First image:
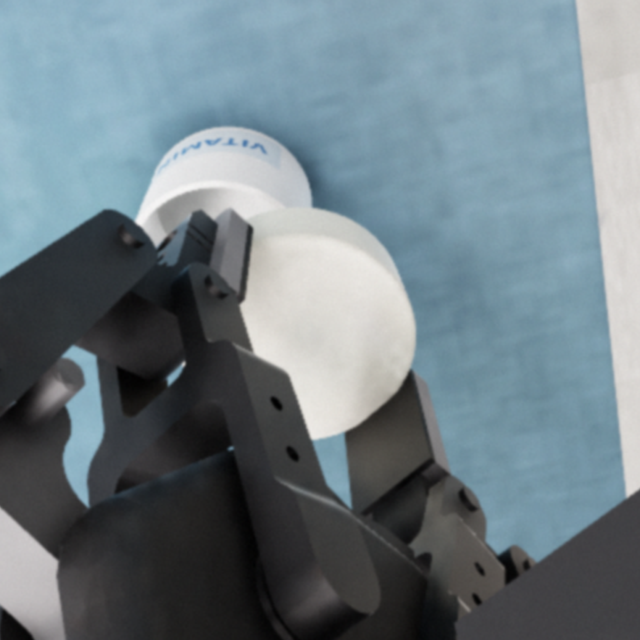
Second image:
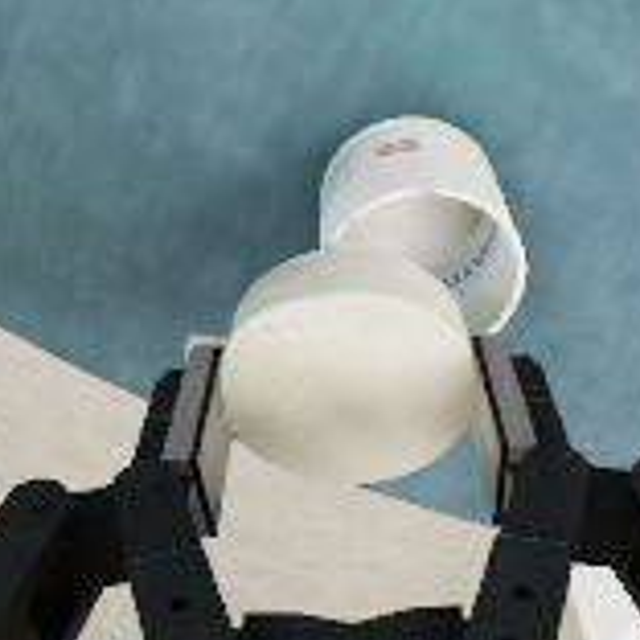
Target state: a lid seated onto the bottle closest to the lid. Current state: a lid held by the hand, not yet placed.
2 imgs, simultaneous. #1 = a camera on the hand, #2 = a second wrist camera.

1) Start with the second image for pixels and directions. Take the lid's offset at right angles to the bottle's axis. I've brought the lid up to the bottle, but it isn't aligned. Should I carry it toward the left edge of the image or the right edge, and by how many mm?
The right edge, 18.4 mm

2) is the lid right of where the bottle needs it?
no

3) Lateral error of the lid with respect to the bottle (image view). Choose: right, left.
Left

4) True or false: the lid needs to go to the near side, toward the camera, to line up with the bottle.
True

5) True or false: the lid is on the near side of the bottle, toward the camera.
False

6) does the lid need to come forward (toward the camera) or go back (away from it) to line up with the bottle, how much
forward, 9.6 mm
